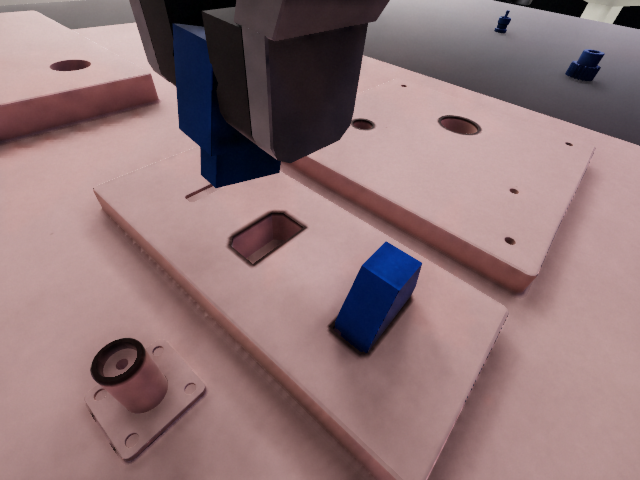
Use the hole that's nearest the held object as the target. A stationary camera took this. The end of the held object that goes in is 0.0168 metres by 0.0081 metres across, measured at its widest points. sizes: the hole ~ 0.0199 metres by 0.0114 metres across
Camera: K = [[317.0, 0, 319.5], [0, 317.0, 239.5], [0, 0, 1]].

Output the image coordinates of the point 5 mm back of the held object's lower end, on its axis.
(241, 150)
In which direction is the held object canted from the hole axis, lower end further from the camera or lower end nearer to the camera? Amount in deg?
5° nearer
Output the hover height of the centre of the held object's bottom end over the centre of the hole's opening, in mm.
24
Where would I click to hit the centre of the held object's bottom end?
(239, 171)
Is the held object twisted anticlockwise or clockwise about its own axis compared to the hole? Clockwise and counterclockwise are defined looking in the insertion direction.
clockwise
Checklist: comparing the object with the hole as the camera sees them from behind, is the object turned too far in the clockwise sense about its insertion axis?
Yes
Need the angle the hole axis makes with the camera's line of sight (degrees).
46
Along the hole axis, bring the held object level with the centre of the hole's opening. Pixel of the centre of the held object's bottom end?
(248, 245)
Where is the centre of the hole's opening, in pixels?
(266, 233)
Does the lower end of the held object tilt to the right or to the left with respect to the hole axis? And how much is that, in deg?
9° left
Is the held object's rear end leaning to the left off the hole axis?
no
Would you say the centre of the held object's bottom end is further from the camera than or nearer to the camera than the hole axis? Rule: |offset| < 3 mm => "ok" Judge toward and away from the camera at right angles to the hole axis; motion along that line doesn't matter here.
nearer
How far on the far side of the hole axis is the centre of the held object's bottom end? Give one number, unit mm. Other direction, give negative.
-4
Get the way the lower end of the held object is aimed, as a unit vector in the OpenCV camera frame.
[-0.22, 0.76, 0.61]
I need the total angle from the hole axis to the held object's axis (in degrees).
10
